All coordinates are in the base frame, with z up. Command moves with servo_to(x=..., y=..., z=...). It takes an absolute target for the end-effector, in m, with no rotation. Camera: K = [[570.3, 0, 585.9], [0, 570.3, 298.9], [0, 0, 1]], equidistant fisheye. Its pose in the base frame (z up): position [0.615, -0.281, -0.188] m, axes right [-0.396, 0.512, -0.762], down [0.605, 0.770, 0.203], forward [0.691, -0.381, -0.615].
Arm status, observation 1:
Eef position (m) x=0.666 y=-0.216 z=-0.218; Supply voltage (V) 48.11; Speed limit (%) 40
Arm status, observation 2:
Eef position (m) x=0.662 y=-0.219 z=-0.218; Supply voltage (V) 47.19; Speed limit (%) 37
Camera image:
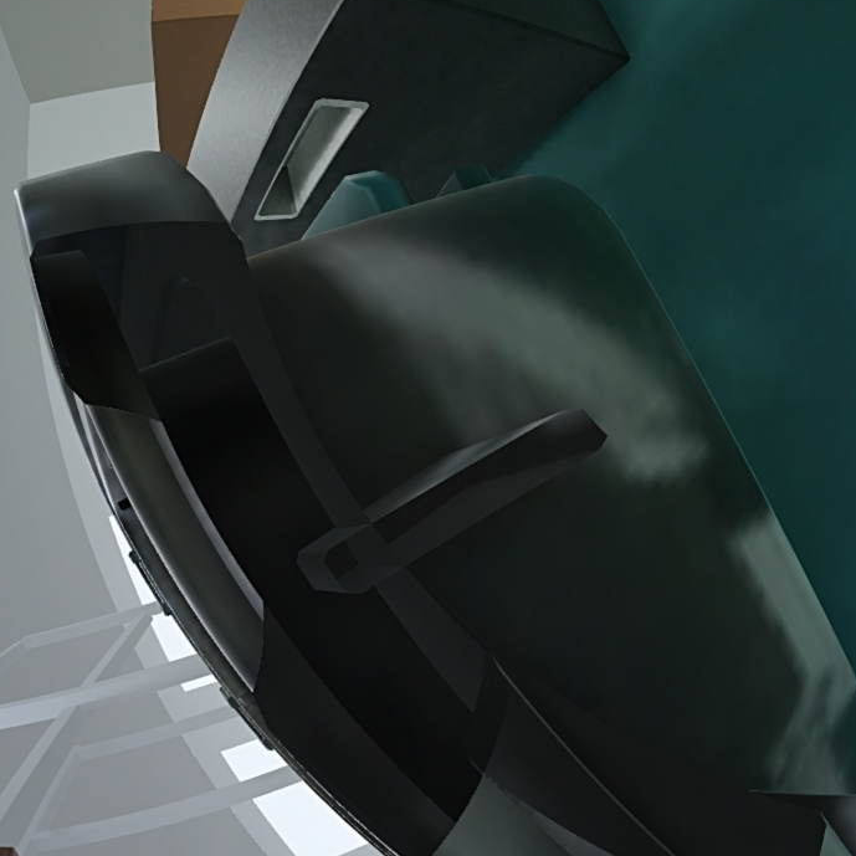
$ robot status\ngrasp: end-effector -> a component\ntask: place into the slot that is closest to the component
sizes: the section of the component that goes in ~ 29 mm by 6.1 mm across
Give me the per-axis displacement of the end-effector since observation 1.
x=-0.004 y=-0.003 z=0.000

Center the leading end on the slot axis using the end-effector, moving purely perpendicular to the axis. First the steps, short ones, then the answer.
Now at x=0.662 y=-0.219 z=-0.218
Move by x=0.007 y=-0.002 z=0.001
x: 0.662 + 0.007 = 0.669
y: -0.219 - 0.002 = -0.221
z: -0.218 + 0.001 = -0.217
=> servo_to(x=0.669, y=-0.221, z=-0.217)
